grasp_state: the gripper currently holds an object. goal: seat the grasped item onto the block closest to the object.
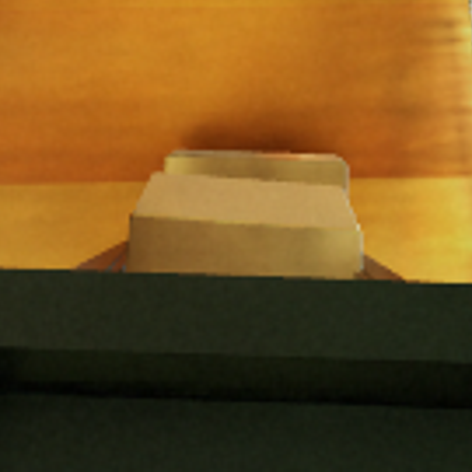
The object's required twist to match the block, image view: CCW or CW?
CCW

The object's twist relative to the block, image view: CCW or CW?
CW

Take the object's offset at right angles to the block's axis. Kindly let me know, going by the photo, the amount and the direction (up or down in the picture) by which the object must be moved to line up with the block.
Up, 2.2 mm

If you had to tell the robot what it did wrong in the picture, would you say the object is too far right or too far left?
I'd say it's too far left.

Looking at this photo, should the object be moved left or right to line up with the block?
It should be moved right.
